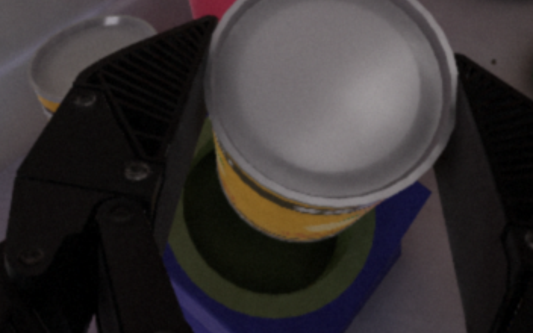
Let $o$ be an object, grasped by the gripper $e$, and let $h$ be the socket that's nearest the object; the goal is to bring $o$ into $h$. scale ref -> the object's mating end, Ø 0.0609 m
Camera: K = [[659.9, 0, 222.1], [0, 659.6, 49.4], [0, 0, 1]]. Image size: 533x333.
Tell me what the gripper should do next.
Swing the object's rear end 9 deg to the right and 6 deg toward the top of the picture, pivoting on its leading end. Move the object 10 mm to the left and 15 mm toward the bottom of the picture. Then guide it straight in.
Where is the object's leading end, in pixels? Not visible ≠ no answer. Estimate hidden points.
[298, 157]
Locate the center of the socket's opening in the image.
[270, 201]
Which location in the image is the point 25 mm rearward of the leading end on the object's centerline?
[304, 142]
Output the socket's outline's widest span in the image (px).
180
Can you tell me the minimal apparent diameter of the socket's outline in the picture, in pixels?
168
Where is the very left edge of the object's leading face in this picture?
[216, 157]
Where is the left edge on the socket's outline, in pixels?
[182, 198]
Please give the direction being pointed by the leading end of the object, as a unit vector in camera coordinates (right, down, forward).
[0.02, 0.36, 0.93]
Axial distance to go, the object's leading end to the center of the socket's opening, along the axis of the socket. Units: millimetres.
6 mm
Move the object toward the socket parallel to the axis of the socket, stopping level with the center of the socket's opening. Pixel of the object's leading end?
[294, 162]
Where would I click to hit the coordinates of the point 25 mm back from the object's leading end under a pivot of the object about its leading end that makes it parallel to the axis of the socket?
[315, 135]
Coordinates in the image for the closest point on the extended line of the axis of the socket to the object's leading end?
[273, 197]
